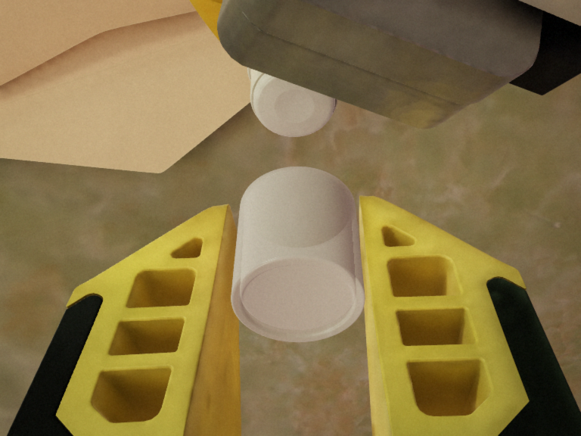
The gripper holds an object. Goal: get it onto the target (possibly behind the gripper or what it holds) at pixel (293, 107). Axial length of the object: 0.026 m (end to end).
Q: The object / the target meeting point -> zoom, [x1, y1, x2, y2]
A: [130, 10, 460, 340]
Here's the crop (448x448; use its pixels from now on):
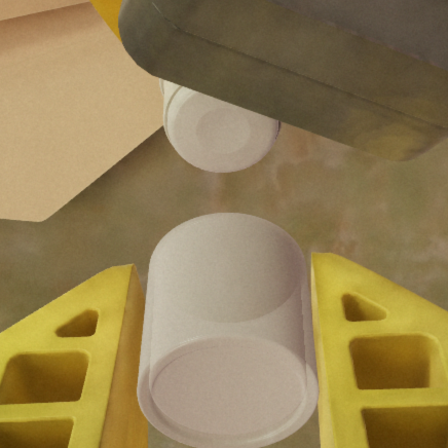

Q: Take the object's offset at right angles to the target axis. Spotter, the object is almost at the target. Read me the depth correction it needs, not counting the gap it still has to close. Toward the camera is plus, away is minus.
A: +4.7 mm

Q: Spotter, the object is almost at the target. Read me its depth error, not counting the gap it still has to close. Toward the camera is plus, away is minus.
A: -4.7 mm

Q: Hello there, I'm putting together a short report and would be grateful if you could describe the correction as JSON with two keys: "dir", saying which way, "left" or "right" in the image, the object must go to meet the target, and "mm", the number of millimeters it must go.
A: {"dir": "left", "mm": 1.2}

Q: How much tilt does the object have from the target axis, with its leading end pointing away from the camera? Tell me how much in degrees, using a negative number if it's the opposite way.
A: -1

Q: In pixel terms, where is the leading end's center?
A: [227, 271]

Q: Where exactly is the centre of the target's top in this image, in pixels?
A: [221, 131]

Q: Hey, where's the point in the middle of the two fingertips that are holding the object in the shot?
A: [225, 283]

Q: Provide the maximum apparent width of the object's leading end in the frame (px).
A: 157 px

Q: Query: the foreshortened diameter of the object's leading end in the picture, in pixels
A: 115 px

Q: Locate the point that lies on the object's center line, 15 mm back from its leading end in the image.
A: [227, 340]

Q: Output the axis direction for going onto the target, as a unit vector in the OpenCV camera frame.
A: [0.01, -0.68, 0.73]

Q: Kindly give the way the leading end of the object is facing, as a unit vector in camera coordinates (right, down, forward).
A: [0.01, -0.69, 0.72]

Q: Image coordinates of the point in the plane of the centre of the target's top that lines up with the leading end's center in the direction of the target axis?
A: [228, 153]

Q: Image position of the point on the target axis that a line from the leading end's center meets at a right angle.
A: [220, 249]

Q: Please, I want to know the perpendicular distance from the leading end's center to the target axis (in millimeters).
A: 4.9 mm
